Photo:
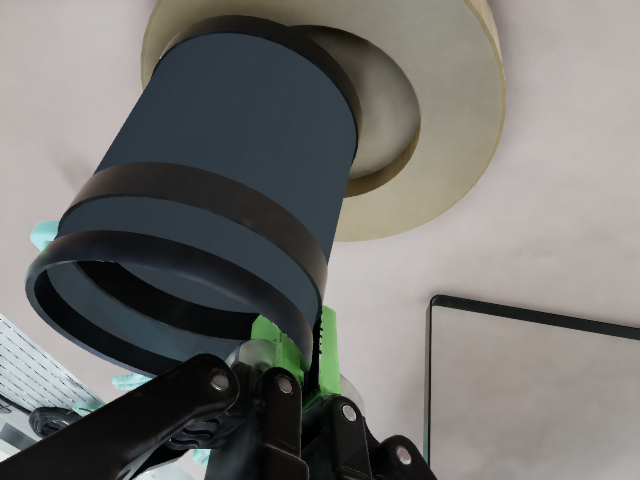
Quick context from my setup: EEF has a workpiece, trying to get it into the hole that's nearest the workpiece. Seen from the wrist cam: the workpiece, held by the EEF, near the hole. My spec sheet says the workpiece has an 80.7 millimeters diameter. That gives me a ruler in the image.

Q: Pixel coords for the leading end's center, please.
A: x=260, y=111
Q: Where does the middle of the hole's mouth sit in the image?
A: x=316, y=124
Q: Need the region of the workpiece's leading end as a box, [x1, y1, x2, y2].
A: [158, 12, 363, 183]
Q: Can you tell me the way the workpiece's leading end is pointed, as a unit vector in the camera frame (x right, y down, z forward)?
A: [0.19, -0.79, 0.58]
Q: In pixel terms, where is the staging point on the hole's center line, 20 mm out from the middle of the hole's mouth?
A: x=308, y=156
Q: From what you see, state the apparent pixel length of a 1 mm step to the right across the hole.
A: 2.5
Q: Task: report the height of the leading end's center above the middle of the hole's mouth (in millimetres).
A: 7.7
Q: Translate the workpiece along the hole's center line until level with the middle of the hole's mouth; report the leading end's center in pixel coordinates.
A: x=264, y=100
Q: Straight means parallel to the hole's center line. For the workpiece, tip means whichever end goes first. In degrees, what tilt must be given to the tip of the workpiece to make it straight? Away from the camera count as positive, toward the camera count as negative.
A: +5°
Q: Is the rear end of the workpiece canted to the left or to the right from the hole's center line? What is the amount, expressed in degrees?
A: 1° left
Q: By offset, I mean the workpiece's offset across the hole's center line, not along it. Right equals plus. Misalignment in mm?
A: -22.8 mm
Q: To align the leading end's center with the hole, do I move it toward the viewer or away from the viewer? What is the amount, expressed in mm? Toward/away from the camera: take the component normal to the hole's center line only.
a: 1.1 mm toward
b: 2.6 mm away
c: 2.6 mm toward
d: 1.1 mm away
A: b
